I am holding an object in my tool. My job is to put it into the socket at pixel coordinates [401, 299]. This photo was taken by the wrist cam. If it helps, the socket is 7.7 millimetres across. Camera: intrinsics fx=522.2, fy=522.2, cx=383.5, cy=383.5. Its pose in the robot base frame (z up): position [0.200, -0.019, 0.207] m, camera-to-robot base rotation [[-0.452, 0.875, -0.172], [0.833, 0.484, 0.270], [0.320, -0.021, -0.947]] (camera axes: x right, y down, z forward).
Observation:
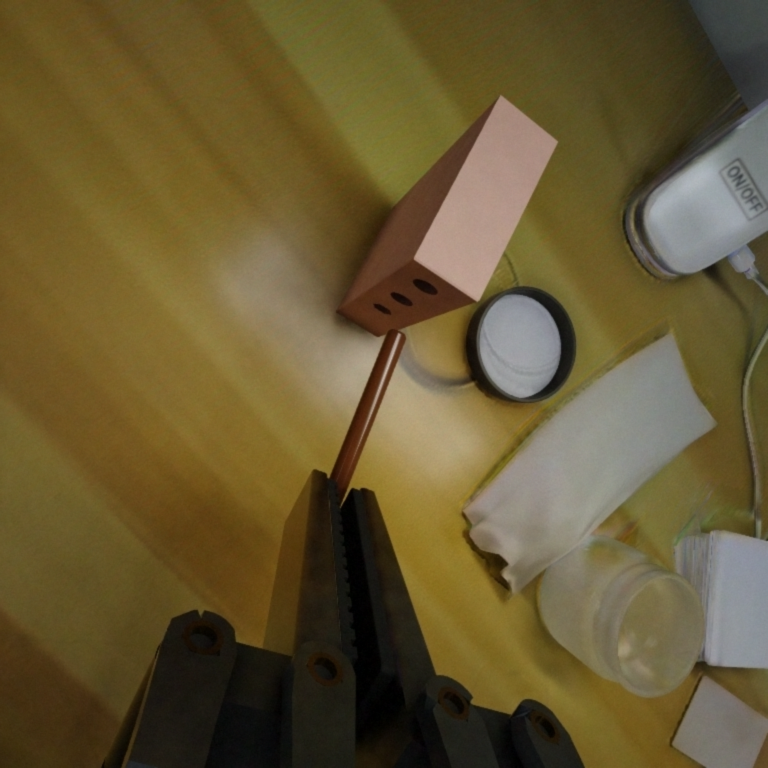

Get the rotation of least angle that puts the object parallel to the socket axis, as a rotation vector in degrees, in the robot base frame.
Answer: [0, 1, -6]
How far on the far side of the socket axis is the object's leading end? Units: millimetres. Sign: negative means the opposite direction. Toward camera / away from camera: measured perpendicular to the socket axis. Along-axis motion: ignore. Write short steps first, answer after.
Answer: Leading end at [397, 332], socket at [401, 299]
Gap along the axis ≈ 8.4 mm
Pushed straight in, it lands at [409, 310]
Its miss has a component of 5.7 px away from the camera
Scale that way ≈ 1.03 px/mm
Offset = 5.7 / 1.03 = 5.5 mm
Answer: +5.5
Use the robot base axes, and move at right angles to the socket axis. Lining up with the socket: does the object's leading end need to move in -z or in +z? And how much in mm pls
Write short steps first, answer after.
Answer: Move right ≈ -3.8 mm, along [0.00, 0.97, 0.24]
Move away from the camera ≈ -5.5 mm, along [0.00, 0.24, -0.97]
z: -3.8 × 0.24 + -5.5 × -0.97 = 4.4 mm
Answer: 4.4 mm +z
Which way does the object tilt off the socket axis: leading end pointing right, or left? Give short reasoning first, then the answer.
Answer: Leading end at [397, 332]
50 mm back along its center line: [338, 482]
If it were straight, that would be at [323, 475]
The difference has a component of 17.0 px right
At about 3.32 px/mm, that's 17.0 / 3.32 = 5.1 mm
Its back end leans asin(5.1 / 50) = 6° that way, so its leading end points left
Answer: Left
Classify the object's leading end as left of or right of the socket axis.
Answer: Right
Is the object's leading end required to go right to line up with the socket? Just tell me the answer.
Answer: No
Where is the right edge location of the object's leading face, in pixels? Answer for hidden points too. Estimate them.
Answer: [407, 336]
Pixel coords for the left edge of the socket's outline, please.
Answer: [390, 293]
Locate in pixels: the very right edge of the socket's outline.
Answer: [412, 305]
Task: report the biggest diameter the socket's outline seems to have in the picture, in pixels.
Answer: 25
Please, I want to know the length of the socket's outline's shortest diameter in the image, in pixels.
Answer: 8
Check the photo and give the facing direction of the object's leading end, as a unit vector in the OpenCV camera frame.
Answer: [0.36, -0.92, 0.16]
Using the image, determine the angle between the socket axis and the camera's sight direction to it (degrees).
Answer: 71
